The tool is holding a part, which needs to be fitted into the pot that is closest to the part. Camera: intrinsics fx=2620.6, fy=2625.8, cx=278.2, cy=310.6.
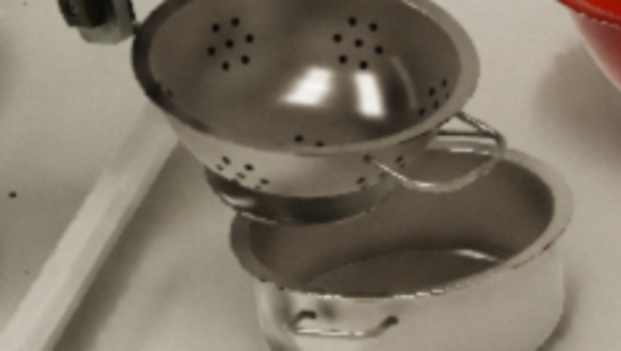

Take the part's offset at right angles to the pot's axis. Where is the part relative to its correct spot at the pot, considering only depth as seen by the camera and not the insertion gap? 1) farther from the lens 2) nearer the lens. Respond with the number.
1
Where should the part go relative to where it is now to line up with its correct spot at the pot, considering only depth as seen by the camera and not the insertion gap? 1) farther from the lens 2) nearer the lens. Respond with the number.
2
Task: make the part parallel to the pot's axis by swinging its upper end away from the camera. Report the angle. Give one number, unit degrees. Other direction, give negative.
9.8
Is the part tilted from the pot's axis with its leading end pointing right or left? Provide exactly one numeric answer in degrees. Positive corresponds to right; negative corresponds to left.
-9.4
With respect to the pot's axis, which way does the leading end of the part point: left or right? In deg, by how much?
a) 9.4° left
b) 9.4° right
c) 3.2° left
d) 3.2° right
a
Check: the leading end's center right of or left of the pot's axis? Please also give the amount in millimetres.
27.6 mm left
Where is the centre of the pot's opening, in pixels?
(400, 214)
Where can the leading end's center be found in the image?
(299, 171)
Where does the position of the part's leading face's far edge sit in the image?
(296, 118)
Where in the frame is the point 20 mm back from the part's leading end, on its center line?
(302, 115)
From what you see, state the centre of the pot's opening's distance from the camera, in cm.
76.2 cm
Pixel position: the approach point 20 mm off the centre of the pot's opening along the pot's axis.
(392, 152)
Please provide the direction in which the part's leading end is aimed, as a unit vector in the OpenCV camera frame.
[-0.04, 0.79, 0.61]
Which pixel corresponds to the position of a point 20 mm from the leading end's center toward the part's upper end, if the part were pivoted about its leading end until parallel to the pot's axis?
(290, 110)
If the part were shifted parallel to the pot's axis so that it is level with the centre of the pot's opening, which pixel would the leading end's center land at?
(302, 193)
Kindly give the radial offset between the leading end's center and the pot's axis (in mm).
35.5
